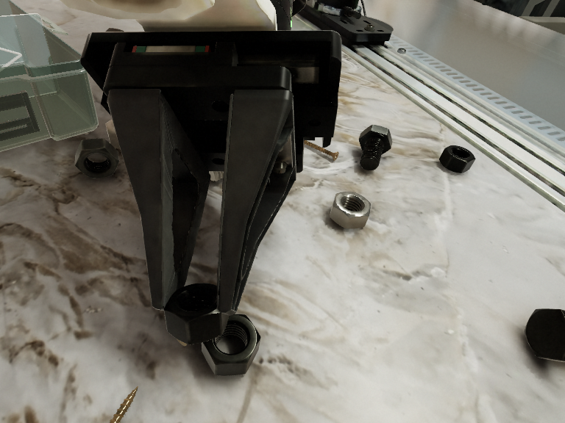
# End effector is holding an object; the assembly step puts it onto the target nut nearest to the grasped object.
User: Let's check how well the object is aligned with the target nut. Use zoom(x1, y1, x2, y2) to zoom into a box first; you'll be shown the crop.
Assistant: zoom(120, 193, 350, 423)
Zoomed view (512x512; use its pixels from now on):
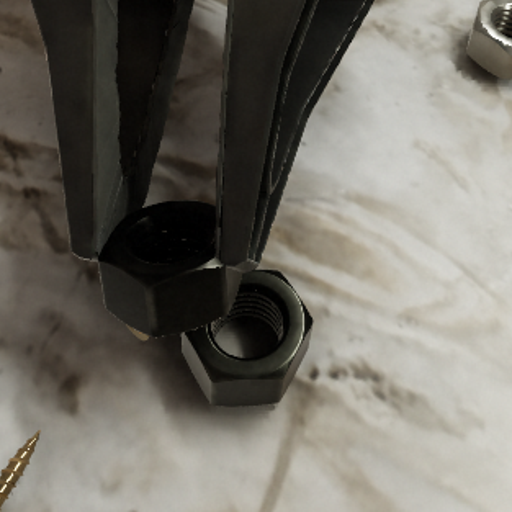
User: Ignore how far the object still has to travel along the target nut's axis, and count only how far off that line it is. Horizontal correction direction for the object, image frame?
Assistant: right
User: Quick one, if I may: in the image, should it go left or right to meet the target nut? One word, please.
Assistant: right
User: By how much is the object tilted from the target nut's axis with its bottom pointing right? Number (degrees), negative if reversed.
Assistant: 4
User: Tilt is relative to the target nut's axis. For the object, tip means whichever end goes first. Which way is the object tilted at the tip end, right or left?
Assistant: Right
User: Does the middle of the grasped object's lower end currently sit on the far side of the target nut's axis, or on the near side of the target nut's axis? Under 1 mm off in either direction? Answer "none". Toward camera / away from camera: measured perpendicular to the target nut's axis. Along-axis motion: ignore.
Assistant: far side
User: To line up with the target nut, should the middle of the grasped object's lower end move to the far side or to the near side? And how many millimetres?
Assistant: 2.5 mm to the near side
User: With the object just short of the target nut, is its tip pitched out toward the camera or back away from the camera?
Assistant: Out toward the camera
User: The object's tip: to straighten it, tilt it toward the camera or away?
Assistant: Away, by 22°.
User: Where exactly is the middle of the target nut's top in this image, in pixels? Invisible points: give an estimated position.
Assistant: (248, 320)
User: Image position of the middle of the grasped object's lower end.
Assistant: (177, 291)
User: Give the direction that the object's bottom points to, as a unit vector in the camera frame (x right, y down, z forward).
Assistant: [0.00, 0.93, 0.38]
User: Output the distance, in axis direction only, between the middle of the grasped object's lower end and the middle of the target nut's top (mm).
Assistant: 6.6
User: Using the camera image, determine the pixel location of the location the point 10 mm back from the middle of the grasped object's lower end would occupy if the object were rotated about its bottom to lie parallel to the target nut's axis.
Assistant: (175, 261)
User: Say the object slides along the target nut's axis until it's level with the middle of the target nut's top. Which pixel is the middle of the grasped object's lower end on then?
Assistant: (178, 310)
